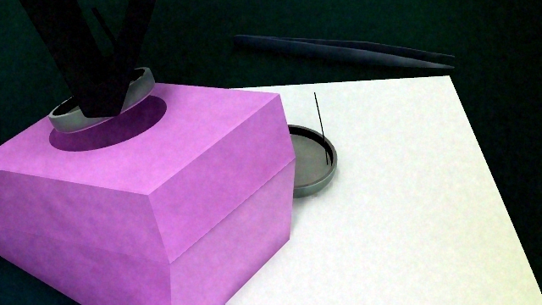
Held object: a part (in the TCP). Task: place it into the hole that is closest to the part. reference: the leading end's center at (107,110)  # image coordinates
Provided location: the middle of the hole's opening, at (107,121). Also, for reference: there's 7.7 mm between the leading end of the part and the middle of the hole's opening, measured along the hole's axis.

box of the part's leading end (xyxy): [59, 86, 155, 135]
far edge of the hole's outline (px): (101,101)
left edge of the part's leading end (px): (59,133)
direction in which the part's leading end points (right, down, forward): [0.40, 0.87, 0.27]
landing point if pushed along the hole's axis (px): (113,126)
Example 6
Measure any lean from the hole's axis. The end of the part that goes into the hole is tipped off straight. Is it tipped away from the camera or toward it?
toward
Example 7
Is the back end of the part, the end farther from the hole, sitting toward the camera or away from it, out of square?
Away from it
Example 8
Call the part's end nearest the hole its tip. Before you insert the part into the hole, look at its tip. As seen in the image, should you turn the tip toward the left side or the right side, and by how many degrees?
The left side, 8 degrees
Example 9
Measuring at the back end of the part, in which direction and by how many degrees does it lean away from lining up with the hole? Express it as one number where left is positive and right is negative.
+8°
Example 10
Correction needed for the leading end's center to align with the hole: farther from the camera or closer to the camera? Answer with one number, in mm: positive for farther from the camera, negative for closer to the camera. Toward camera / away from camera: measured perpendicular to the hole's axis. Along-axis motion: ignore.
6.5
